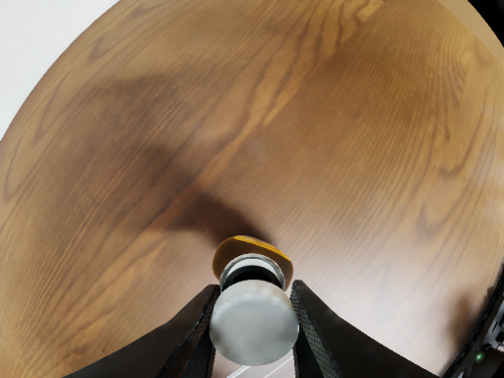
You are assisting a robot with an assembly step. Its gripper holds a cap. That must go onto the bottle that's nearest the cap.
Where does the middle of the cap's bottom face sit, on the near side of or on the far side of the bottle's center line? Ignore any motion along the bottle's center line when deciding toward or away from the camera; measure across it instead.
Far side
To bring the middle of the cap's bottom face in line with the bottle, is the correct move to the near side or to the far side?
Near side
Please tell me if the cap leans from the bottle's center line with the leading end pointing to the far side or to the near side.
Near side
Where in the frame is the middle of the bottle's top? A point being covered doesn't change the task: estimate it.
x=252, y=294
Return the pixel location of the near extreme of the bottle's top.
x=252, y=264
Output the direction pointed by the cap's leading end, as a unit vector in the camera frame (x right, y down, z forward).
[-0.01, 0.09, 1.00]
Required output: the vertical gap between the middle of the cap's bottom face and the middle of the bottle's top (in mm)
6 mm
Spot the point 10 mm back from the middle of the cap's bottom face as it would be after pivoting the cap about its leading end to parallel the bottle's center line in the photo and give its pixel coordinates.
x=253, y=326
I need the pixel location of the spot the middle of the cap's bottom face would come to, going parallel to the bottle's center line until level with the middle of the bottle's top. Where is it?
x=253, y=310
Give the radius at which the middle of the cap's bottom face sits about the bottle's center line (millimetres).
7 mm
